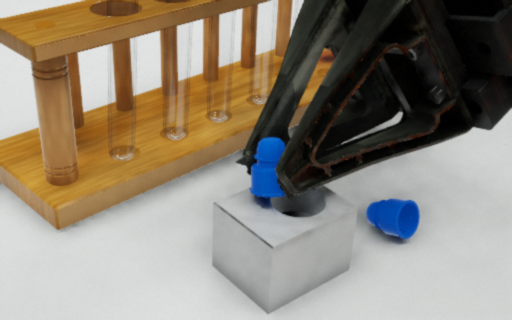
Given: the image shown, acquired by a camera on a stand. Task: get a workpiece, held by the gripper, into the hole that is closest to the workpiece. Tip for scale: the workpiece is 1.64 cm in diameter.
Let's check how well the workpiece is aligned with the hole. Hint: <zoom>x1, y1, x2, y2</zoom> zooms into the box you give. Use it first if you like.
<zoom>180, 120, 350, 290</zoom>
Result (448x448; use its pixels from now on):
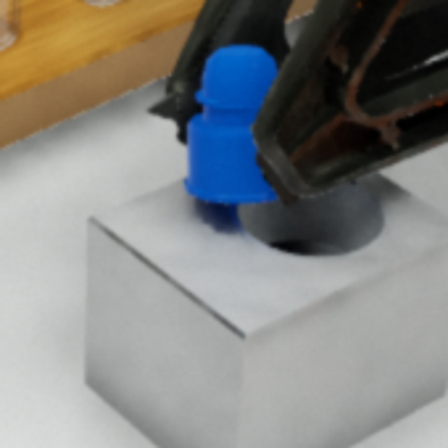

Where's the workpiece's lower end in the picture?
(242, 187)

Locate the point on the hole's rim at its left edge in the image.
(237, 208)

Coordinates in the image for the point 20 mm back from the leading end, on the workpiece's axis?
(240, 50)

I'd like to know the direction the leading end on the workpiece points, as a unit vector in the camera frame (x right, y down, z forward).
[0.02, 0.97, 0.24]

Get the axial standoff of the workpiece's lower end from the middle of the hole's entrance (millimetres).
4.0 mm

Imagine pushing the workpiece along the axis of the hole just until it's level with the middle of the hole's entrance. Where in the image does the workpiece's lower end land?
(240, 210)

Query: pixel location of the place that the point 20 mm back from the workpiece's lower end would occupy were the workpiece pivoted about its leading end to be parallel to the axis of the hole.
(250, 65)

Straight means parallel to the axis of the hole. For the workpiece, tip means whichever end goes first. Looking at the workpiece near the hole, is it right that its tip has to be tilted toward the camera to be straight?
No

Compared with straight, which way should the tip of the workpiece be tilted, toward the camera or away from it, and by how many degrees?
Away from the camera, 16°

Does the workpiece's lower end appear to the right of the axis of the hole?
No

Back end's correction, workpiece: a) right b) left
a
